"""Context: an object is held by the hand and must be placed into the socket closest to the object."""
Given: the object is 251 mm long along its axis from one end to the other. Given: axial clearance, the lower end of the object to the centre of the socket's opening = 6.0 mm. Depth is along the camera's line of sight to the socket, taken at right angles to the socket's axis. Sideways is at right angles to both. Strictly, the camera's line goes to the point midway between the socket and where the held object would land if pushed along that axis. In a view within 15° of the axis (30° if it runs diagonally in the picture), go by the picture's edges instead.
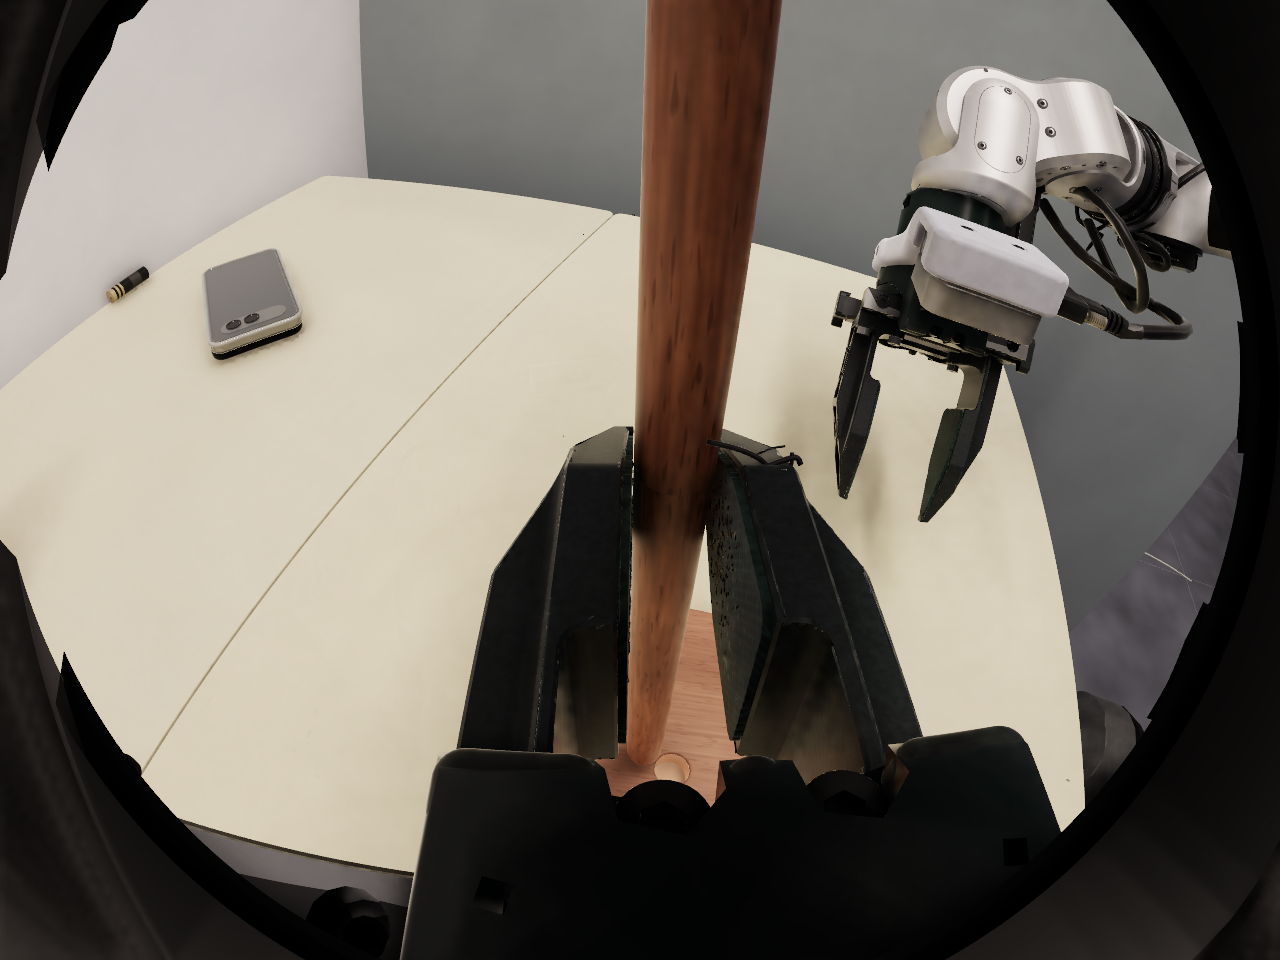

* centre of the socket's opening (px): x=672, y=769
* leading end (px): x=644, y=749
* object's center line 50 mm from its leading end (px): x=649, y=703
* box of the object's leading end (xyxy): [627, 733, 660, 765]
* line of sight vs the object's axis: 15°
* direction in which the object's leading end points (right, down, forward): [-0.02, 0.64, 0.76]
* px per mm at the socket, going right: 2.8
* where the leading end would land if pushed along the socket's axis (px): x=642, y=754
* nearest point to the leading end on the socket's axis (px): x=674, y=763
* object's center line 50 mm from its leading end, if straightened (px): x=663, y=689
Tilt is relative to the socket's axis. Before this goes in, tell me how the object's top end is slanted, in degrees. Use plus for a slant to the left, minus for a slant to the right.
+3°
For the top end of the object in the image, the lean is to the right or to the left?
left
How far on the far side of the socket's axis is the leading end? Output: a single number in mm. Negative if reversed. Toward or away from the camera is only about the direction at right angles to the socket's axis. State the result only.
1.0
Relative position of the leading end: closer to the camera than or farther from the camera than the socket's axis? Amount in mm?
farther, 1.0 mm
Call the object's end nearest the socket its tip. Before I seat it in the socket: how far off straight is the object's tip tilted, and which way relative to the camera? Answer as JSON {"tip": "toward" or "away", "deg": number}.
{"tip": "away", "deg": 6}
